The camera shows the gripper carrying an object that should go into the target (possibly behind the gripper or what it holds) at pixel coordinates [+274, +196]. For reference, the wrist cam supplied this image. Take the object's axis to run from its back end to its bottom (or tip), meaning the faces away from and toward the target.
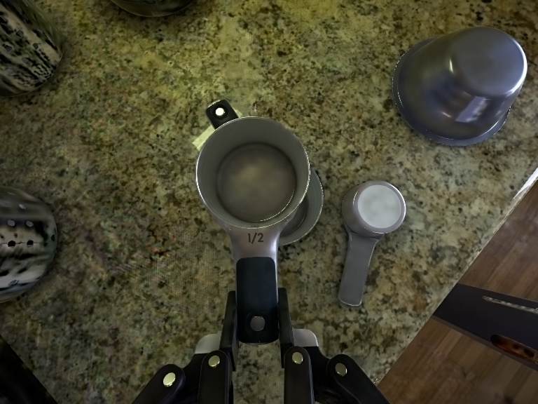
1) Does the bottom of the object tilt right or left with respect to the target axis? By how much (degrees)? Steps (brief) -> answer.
Bottom at [255, 181]
30 mm back along its center line: [252, 173]
If it were straight, that would be at [253, 171]
The difference has a component of 0.5 px left
At about 1.54 px/mm, that's 0.5 / 1.54 = 0.3 mm
Its back end leans asin(0.3 / 30) = 1° that way, so its bottom points right
Final answer: 1° right

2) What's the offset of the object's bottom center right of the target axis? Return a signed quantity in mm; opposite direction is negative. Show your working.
Bottom at [255, 181], target at [274, 196]
Gap along the axis ≈ 25.4 mm
Pushed straight in, it lands at [257, 188]
Its miss has a component of 17.6 px left
Scale that way ≈ 1.12 px/mm
Offset = 17.6 / 1.12 = 15.7 mm
Final answer: -15.7

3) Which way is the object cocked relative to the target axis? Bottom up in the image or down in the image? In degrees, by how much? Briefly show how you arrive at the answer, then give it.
Bottom at [255, 181]
30 mm back along its center line: [252, 173]
If it were straight, that would be at [253, 171]
The difference has a component of 2.1 px down in the image
At about 1.49 px/mm, that's 2.1 / 1.49 = 1.4 mm
Its back end leans asin(1.4 / 30) = 3° that way, so its bottom points up in the image
Final answer: 3° up

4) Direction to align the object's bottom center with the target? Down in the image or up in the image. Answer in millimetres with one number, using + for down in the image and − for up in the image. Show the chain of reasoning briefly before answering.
Bottom at [255, 181], target at [274, 196]
Gap along the axis ≈ 25.4 mm
Pushed straight in, it lands at [257, 188]
Its miss has a component of 8.1 px up in the image
Scale that way ≈ 1.1 px/mm
Offset = 8.1 / 1.1 = 7.4 mm
Final answer: 7.4

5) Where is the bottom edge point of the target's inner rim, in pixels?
[275, 244]

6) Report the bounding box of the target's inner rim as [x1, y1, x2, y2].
[228, 151, 321, 244]

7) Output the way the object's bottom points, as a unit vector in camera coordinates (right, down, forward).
[0.00, 0.10, 1.00]

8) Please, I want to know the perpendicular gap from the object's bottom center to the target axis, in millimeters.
17.4
